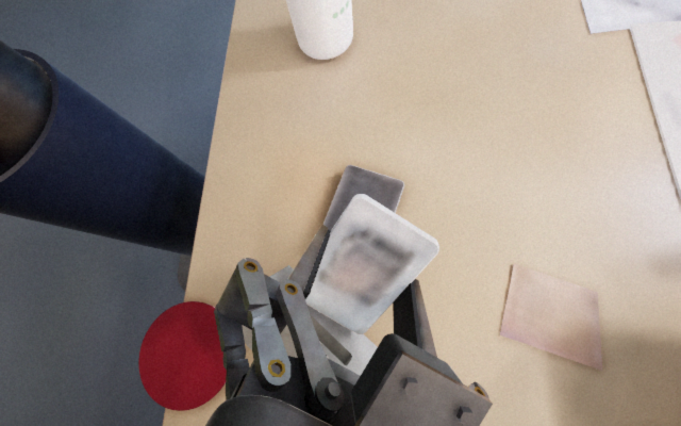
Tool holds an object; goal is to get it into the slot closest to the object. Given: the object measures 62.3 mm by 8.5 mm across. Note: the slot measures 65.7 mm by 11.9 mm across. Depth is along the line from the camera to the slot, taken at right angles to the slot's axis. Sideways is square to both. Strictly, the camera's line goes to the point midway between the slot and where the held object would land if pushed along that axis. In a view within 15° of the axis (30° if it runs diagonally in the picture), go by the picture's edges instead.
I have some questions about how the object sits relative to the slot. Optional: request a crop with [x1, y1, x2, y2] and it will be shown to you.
[230, 166, 490, 426]
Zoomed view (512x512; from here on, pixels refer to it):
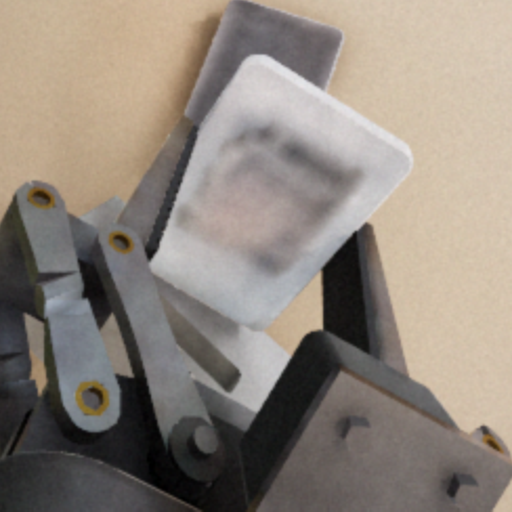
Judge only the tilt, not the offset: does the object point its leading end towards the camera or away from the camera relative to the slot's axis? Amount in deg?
Towards, 0.6°
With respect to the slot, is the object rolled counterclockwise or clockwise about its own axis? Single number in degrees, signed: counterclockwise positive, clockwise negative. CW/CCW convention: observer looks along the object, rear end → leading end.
+19.5
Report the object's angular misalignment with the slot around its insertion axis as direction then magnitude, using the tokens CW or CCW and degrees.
CCW 19.5
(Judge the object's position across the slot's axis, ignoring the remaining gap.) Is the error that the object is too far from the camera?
Yes
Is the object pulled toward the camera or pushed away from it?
pushed
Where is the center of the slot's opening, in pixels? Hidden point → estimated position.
x=169, y=318
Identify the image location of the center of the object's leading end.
x=191, y=288
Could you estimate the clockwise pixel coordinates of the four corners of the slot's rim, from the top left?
x=96, y=264, x=115, y=251, x=243, y=374, x=229, y=395
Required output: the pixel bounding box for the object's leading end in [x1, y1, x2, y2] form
[122, 246, 255, 331]
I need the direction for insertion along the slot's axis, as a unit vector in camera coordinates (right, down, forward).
[-0.49, 0.77, 0.42]
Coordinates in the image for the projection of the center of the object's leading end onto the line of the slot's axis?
x=180, y=303
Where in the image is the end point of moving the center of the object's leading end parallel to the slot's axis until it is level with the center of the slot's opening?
x=180, y=303
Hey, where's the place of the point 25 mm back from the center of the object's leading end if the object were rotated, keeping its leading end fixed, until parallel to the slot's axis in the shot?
x=224, y=244
